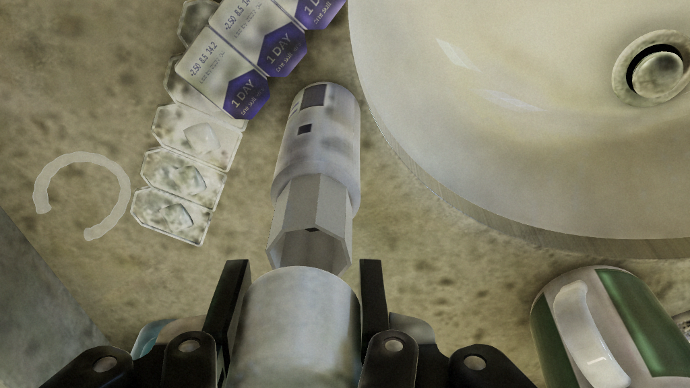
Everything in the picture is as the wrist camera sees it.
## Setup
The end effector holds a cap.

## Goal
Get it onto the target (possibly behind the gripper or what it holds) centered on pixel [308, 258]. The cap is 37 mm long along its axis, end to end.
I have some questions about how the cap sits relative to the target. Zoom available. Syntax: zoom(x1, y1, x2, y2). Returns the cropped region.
zoom(160, 48, 500, 388)
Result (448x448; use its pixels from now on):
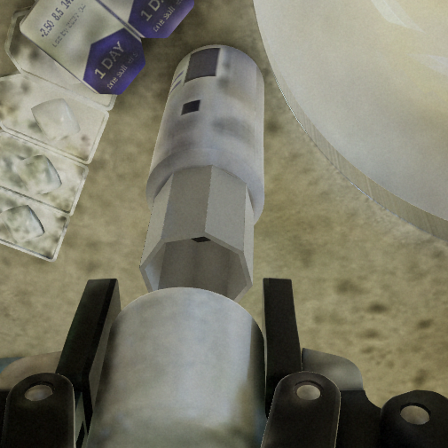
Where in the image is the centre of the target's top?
[195, 277]
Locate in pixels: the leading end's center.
[187, 343]
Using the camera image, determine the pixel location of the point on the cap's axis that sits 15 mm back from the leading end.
[181, 391]
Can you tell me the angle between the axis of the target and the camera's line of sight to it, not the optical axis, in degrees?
41 deg
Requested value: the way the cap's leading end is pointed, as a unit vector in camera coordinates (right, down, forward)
[0.01, -0.50, 0.87]
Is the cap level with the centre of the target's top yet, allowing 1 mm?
No
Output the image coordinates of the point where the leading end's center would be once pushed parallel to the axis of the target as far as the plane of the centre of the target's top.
[197, 264]
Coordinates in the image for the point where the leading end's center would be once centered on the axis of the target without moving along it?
[186, 356]
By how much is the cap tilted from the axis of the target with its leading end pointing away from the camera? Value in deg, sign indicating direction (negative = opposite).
4
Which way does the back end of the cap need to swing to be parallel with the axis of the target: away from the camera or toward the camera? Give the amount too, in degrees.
Away, 4 deg
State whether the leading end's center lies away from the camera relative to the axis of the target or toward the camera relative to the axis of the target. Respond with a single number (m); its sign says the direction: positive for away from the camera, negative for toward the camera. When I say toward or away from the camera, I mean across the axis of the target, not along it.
-0.0043
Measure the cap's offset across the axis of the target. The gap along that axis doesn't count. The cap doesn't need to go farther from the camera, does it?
Yes, it does.
